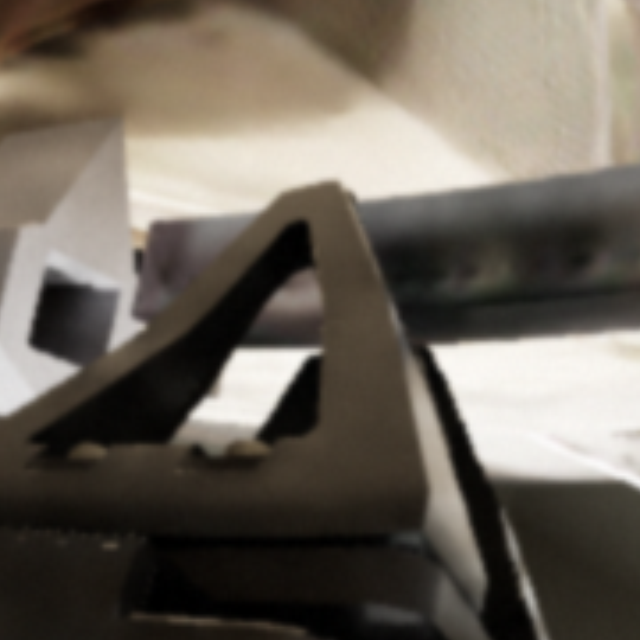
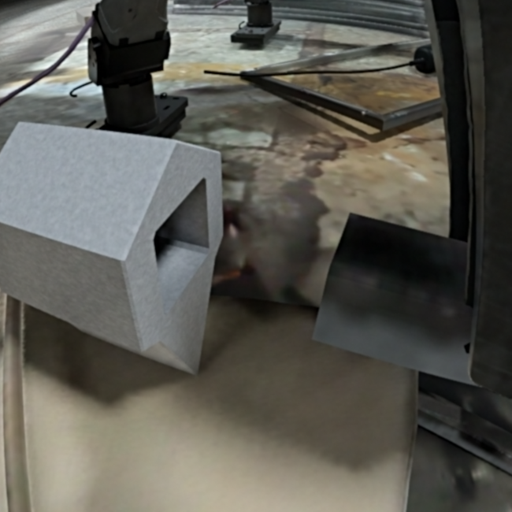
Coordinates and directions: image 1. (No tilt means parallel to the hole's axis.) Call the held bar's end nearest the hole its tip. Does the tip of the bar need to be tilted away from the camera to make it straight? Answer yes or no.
yes
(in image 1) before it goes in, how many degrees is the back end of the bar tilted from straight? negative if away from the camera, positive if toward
-3°
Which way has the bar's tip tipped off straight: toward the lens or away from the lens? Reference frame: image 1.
Toward the lens, by 3°.
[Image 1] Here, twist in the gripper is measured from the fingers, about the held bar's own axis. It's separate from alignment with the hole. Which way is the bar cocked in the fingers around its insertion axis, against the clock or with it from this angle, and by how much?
Against the clock, 21°
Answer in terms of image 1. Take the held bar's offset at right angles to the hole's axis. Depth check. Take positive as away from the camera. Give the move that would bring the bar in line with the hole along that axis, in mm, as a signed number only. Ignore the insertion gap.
+4.3
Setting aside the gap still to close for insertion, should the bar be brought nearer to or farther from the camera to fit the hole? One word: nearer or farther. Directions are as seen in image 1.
farther
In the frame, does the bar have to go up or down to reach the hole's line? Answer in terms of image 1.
It has to go down in the frame.
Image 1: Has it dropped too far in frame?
No
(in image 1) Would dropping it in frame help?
Yes
